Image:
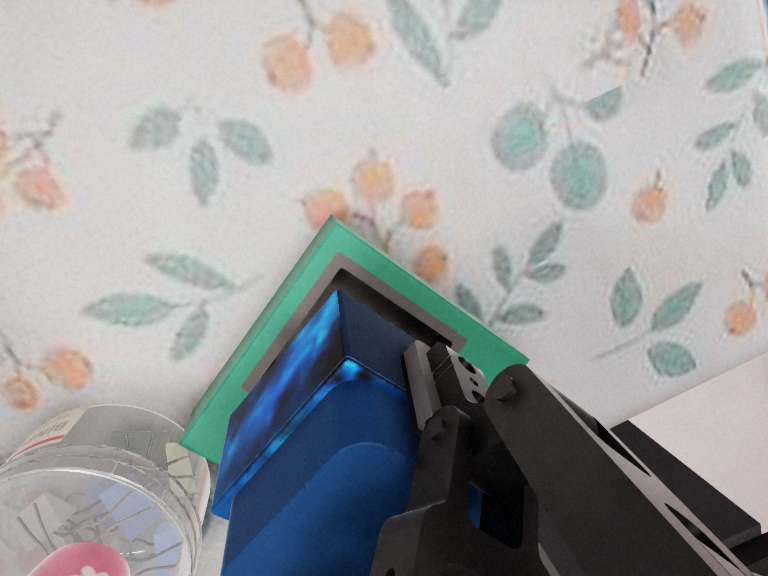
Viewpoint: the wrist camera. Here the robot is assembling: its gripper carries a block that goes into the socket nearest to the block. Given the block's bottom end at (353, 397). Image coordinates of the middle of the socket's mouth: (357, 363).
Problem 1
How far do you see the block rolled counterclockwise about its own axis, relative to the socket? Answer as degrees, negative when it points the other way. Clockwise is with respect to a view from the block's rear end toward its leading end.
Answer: -1
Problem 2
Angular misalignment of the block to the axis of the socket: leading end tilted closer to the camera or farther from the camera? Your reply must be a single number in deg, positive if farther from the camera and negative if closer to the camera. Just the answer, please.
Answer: -11
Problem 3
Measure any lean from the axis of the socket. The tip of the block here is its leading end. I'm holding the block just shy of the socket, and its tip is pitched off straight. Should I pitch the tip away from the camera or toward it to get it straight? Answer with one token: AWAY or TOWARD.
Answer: AWAY
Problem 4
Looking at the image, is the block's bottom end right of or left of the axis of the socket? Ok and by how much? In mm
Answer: 5.2 mm left
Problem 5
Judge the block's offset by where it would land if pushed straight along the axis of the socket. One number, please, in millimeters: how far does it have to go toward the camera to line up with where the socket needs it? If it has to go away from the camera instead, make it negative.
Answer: -8.2 mm
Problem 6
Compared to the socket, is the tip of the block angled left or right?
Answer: Right.
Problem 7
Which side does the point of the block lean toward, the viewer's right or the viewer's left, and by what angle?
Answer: The viewer's right, 4°
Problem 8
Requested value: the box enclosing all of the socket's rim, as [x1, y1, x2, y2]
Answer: [256, 266, 453, 449]
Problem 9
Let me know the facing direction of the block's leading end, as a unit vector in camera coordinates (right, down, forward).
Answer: [-0.14, -0.45, 0.88]
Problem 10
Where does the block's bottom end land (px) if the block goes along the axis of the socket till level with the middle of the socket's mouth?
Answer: (342, 350)
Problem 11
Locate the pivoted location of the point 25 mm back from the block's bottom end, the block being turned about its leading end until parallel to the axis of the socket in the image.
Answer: (363, 435)
